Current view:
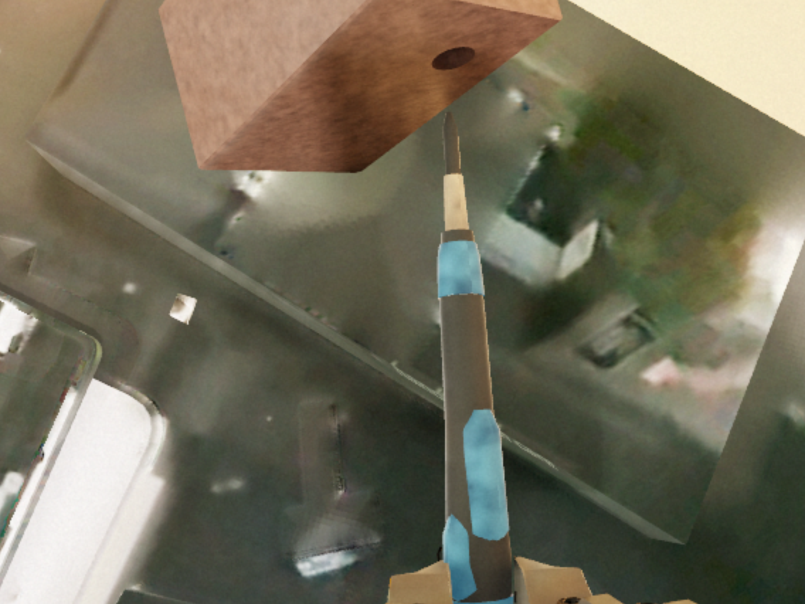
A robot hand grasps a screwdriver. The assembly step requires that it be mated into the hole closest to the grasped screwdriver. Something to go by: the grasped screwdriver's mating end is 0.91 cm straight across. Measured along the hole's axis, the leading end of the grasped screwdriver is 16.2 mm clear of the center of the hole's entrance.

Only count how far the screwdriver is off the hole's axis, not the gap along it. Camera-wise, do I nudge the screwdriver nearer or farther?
farther

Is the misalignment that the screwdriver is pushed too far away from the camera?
No

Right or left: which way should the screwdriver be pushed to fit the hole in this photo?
It should be pushed to the right.

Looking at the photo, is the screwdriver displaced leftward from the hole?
Yes

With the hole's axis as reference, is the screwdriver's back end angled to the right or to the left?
left
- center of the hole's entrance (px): (453, 58)
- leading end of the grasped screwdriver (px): (449, 112)
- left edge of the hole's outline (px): (431, 65)
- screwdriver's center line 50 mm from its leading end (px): (462, 313)
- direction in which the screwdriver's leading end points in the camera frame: [-0.07, -1.00, 0.05]
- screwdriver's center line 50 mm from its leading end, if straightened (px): (502, 305)
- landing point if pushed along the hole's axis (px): (432, 52)
